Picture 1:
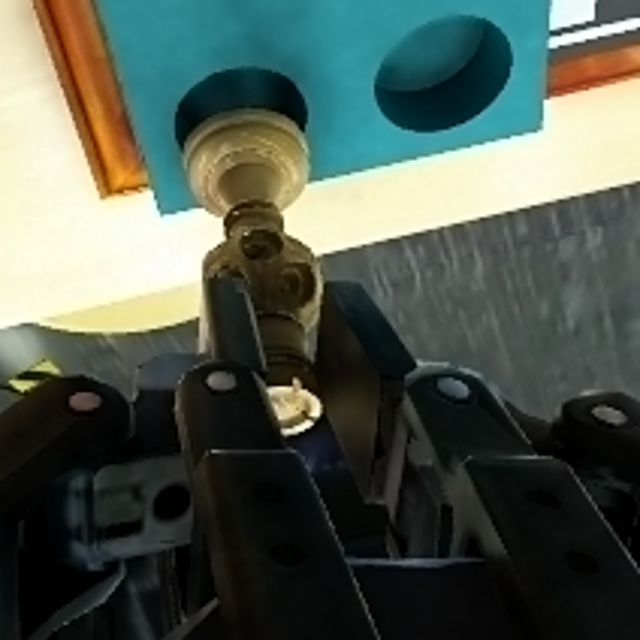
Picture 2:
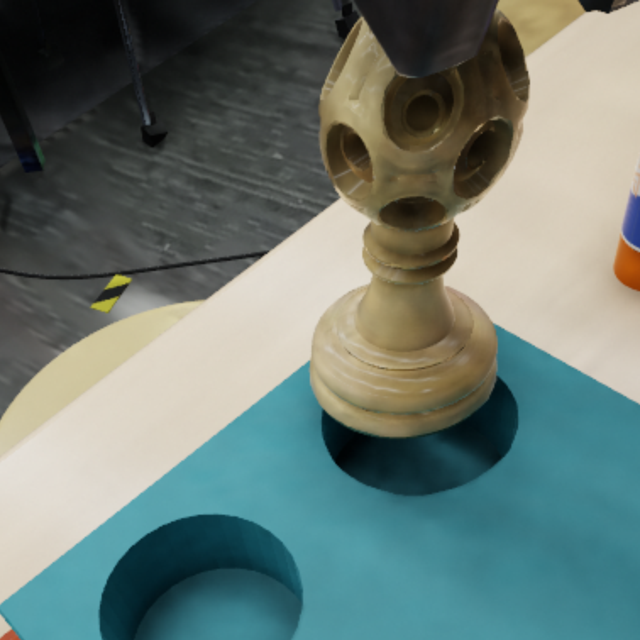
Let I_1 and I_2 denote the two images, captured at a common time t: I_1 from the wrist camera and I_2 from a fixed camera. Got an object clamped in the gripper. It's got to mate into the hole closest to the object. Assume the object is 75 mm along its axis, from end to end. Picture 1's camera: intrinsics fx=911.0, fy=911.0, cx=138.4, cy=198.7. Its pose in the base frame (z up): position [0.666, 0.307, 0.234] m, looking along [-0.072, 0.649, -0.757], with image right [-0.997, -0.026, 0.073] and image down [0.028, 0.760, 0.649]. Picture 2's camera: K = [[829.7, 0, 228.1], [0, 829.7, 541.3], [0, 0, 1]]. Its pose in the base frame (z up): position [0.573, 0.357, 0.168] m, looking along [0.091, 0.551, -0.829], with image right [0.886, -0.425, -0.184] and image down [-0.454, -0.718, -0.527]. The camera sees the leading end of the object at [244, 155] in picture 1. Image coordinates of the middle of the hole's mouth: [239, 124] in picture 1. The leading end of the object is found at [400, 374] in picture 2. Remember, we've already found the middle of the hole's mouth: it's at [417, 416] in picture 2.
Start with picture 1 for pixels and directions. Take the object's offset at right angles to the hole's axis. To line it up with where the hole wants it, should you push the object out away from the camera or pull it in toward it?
Pull in

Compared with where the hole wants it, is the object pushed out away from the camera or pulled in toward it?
Pushed out
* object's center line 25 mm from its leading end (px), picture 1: [253, 226]
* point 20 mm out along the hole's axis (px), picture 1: [253, 175]
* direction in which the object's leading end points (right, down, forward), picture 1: [0.00, -0.66, 0.75]
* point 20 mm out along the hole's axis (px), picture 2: [417, 330]
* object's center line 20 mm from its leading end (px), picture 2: [406, 275]
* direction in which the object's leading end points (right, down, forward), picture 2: [0.12, 0.57, 0.81]
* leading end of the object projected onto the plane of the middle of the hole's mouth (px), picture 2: [401, 401]
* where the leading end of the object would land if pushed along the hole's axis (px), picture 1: [239, 138]

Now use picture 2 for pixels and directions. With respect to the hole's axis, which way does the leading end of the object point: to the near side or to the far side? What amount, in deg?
near side, 3°
